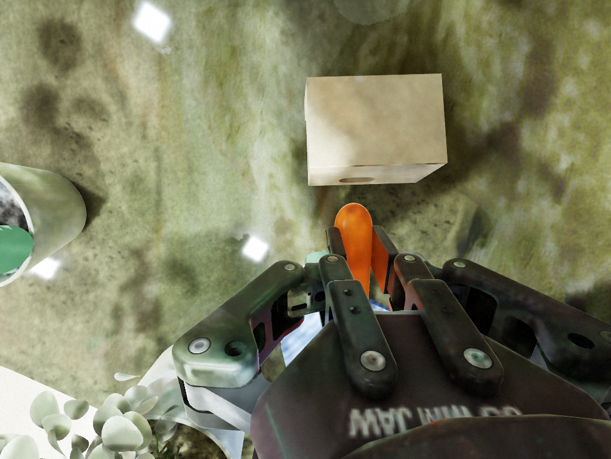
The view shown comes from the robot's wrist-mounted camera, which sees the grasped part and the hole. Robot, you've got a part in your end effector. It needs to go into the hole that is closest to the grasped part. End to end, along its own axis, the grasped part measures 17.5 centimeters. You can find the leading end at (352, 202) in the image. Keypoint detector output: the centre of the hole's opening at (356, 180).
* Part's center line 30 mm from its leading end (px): (354, 255)
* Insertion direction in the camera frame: [-0.03, -1.00, 0.08]
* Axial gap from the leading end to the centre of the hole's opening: 15.9 mm
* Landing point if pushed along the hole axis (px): (351, 175)
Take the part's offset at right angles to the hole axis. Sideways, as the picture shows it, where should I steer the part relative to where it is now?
Further right
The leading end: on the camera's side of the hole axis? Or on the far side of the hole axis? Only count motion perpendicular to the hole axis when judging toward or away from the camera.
Camera's side
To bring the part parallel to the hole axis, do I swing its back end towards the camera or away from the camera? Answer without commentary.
Towards
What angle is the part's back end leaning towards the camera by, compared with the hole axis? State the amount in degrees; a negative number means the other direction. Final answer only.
-5
